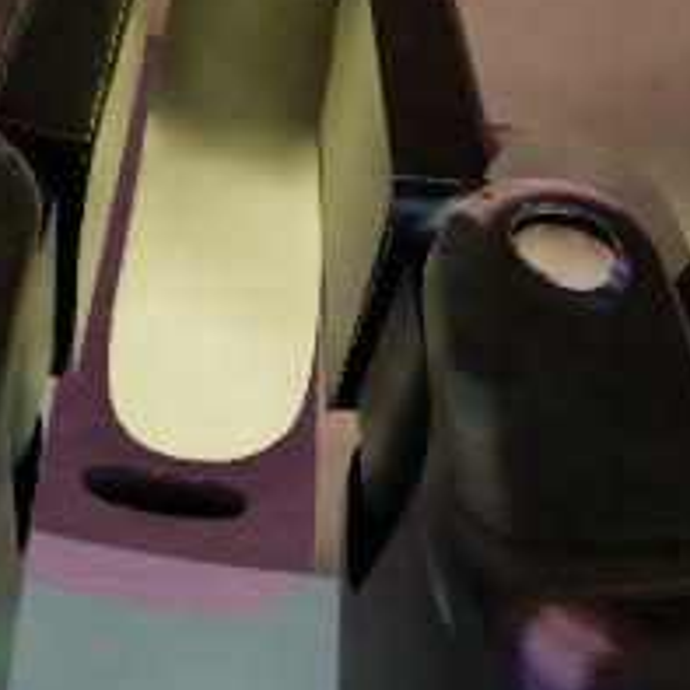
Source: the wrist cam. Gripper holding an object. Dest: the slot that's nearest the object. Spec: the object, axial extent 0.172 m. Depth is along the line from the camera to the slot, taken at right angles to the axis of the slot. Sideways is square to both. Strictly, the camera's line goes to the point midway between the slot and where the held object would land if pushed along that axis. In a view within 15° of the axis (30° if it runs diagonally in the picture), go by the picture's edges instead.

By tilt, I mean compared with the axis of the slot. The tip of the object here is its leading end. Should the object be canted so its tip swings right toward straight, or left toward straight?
Left
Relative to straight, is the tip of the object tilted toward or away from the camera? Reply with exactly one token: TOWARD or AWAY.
TOWARD
